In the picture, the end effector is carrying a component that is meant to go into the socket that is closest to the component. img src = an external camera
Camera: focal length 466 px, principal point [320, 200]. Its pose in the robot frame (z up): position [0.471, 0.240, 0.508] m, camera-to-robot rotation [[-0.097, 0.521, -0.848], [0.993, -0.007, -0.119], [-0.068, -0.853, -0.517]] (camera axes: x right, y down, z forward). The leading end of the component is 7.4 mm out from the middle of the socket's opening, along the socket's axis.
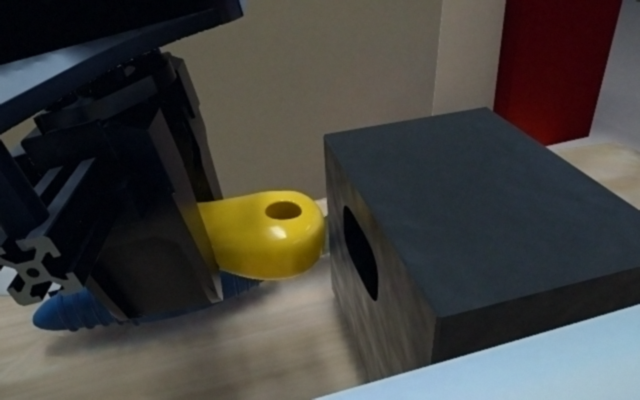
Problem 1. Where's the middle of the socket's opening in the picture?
[359, 251]

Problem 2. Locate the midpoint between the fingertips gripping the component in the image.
[187, 265]

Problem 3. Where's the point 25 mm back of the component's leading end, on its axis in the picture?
[234, 234]

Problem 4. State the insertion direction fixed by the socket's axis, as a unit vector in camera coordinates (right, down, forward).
[0.96, -0.19, 0.19]

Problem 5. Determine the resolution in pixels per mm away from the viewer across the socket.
0.9

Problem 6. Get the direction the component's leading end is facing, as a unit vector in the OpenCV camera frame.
[1.00, -0.05, 0.09]

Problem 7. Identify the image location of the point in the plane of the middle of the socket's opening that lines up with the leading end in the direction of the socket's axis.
[350, 224]

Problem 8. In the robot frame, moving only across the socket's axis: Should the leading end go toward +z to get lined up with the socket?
No

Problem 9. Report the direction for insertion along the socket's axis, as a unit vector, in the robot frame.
[-0.35, 0.94, 0.00]

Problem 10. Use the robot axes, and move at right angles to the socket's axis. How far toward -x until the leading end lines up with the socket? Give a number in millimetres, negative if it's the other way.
-6.7

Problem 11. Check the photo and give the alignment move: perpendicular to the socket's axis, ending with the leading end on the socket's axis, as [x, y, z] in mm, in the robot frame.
[6.7, 2.5, -4.2]

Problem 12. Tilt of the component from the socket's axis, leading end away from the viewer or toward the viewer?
Toward

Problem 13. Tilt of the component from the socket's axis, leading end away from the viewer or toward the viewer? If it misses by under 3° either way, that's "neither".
Toward

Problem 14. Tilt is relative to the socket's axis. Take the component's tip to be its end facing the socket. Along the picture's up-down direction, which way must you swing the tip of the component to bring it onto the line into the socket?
Upward

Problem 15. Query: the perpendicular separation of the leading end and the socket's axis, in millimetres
8.2 mm
